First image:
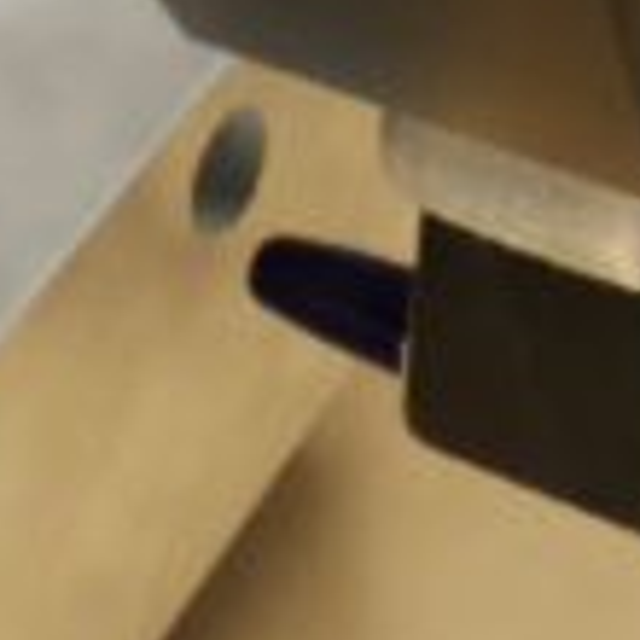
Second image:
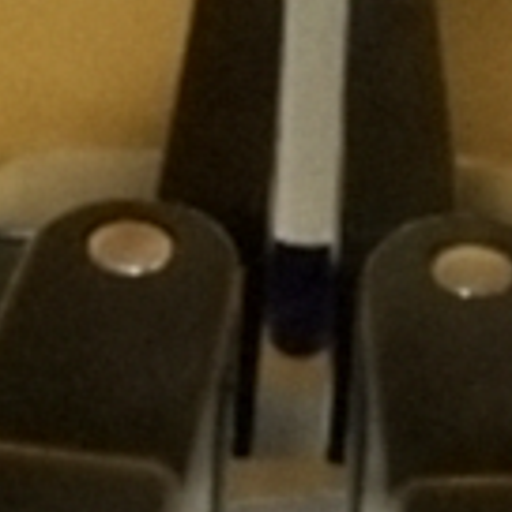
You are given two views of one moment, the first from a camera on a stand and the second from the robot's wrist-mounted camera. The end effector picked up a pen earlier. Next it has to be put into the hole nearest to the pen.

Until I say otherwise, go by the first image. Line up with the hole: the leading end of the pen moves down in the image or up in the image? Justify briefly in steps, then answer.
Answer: Leading end at [257, 263], hole at [229, 172]
Gap along the axis ≈ 3.6 mm
Pushed straight in, it lands at [217, 247]
Its miss has a component of 74.3 px down in the image
Scale that way ≈ 12.97 px/mm
Offset = 74.3 / 12.97 = 5.7 mm
Final answer: up
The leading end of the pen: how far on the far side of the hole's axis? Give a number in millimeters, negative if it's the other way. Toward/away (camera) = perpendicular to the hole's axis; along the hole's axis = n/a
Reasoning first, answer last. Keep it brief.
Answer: The first image: leading end at [257, 263], hole at [229, 172]
The second image: leading end at [298, 348], hole at [271, 420]
Let g be the gap along the axis, d the offset away from the first image's camera, and s the offset downward in the first image
s ≈ 5.7 mm
In the first image it looks 4.4 mm out along the axis: 0.89 g + 0.45 d - 0.01 s = 4.4
In the second image it looks 1.9 mm across the axis (right is positive): -0.75 d + 0.66 s = 1.9
Solving: g = 3.8 mm, d = 2.5 mm
Final answer: +2.5
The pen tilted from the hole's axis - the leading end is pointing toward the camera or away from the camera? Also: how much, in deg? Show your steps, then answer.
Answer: If it were straight, the pen would be seen about 65° from end-on
It's seen about 66° from end-on
Its back end leans 66 - 65 = 1° away from the camera, so its leading end points toward the camera
Final answer: toward, 1 degree
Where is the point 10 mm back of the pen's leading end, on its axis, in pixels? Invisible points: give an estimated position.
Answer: [369, 307]
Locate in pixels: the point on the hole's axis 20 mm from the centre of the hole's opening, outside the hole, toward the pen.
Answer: [459, 261]
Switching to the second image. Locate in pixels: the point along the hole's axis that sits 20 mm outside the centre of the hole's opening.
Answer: [285, 243]
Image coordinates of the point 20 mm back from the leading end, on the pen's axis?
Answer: [311, 167]
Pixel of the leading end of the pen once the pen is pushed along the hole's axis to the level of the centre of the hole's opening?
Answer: [296, 378]
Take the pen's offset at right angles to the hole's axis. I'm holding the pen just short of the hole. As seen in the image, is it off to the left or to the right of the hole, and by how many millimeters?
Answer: To the right, 1.8 mm
